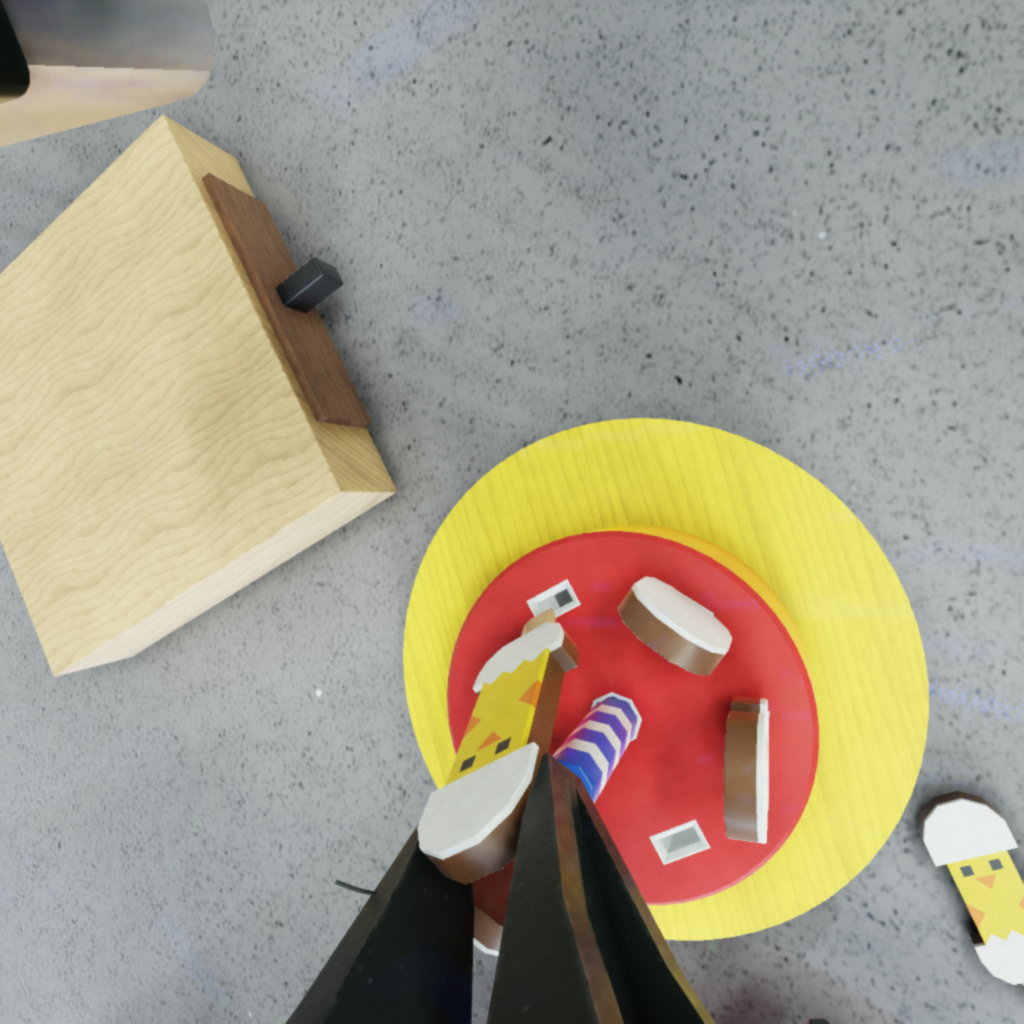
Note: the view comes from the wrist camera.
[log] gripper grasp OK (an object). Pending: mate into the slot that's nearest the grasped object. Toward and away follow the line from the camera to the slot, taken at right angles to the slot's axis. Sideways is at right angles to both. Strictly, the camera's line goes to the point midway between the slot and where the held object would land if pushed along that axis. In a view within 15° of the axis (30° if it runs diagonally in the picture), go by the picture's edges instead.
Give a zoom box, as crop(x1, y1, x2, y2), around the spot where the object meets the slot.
crop(490, 540, 630, 680)
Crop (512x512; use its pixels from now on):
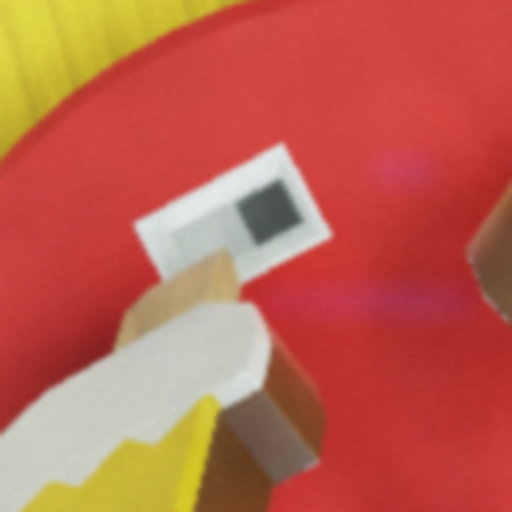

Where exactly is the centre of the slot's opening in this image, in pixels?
(231, 229)

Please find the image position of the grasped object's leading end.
(190, 274)

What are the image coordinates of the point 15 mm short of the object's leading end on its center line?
(159, 380)

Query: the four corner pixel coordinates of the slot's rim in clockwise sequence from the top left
(151, 230), (277, 161), (313, 229), (186, 297)

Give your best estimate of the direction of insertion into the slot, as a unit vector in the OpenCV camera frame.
[0.36, -0.03, 0.93]

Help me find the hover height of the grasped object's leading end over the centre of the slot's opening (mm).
7

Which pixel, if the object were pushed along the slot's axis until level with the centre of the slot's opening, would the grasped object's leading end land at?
(217, 260)

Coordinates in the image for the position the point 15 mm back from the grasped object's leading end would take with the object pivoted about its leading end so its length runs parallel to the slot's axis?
(122, 310)

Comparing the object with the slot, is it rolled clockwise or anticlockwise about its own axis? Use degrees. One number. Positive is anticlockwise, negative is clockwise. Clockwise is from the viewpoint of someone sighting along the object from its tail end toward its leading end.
2

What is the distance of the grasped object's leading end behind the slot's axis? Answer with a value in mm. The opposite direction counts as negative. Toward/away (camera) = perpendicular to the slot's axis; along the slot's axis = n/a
2

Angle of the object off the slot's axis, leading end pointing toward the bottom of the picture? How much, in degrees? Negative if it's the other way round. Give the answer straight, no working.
-22

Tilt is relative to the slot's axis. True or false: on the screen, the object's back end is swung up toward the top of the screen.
False

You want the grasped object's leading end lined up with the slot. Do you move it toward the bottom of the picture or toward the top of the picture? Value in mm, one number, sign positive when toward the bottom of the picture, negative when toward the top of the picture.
-2
